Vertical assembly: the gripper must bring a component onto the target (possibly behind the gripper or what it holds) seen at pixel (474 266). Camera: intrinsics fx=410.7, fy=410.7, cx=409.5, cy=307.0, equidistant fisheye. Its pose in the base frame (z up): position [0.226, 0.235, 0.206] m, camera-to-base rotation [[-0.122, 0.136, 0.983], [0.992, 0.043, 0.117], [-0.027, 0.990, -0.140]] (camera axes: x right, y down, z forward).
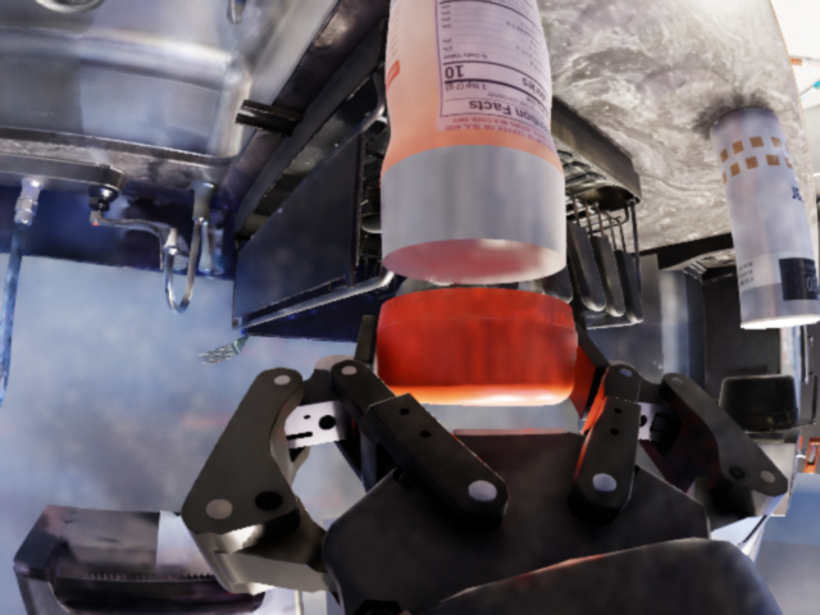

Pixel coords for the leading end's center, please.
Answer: (476,311)
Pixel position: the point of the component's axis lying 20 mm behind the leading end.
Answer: (475,364)
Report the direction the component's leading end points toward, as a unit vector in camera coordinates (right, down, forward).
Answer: [0.04, -0.98, 0.21]
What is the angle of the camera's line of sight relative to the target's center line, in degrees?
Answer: 76.1
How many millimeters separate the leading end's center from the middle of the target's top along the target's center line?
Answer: 15.2 mm
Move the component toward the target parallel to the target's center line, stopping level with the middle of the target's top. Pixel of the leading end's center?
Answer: (476,272)
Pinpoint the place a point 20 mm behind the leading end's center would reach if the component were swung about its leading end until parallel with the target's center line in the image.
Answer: (476,365)
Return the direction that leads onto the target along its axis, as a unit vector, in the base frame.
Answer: [0.00, 0.00, -1.00]
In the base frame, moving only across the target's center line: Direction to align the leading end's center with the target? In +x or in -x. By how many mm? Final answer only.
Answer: 8.6 mm -x
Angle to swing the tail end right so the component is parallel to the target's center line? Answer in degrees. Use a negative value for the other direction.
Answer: 0.2
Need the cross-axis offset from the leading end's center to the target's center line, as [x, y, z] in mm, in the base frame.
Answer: [-8.6, -3.4, 0.0]
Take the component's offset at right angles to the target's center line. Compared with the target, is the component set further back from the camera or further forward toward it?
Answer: Further back
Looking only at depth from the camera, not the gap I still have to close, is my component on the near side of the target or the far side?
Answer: It's on the far side.
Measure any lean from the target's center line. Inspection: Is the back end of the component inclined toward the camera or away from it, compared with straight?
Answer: The back end is inclined 4.0° toward the camera.
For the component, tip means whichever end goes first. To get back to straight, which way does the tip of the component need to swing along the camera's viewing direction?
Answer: Toward the camera
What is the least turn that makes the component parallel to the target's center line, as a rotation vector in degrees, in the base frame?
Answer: [-1, 4, 0]
